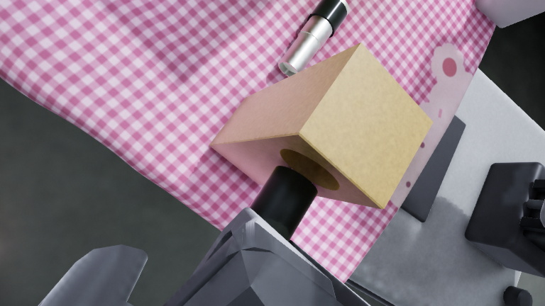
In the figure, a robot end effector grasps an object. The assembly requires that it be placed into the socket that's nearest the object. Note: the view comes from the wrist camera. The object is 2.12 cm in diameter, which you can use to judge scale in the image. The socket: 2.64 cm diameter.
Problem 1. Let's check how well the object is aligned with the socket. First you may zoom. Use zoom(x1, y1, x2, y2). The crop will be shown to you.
zoom(220, 120, 360, 260)
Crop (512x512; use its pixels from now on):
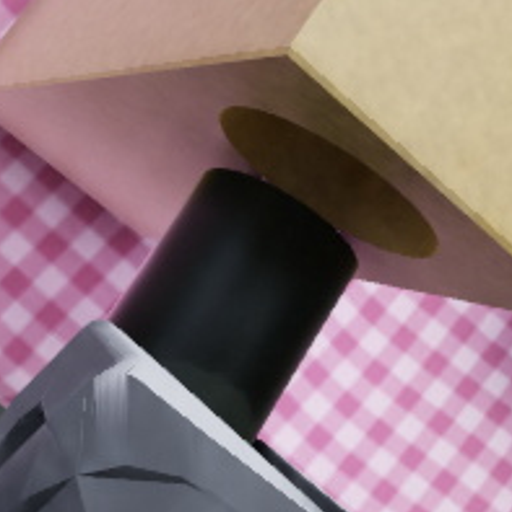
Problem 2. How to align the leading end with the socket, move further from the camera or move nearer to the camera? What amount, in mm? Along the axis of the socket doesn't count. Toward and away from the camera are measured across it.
18 mm nearer
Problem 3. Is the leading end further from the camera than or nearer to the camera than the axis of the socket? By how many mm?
18 mm further
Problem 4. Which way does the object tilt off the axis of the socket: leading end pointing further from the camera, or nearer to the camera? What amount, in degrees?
5 deg further
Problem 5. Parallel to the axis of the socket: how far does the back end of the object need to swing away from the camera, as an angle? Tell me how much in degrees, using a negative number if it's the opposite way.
5
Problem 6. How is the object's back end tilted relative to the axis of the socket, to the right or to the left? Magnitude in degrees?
1 deg right
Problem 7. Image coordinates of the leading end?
(278, 223)
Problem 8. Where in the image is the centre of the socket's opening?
(325, 184)
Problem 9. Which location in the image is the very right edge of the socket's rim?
(434, 255)
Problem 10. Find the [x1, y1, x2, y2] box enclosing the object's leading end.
[202, 168, 358, 276]
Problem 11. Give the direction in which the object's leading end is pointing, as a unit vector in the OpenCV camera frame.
[0.53, -0.77, 0.35]
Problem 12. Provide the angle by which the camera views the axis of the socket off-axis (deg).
74
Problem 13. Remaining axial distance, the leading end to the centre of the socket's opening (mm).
2 mm
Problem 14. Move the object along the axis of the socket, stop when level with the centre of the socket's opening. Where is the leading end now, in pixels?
(287, 210)
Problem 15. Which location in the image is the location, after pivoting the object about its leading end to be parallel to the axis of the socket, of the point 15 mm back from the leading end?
(208, 329)
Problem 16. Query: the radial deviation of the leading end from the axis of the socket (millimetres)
18
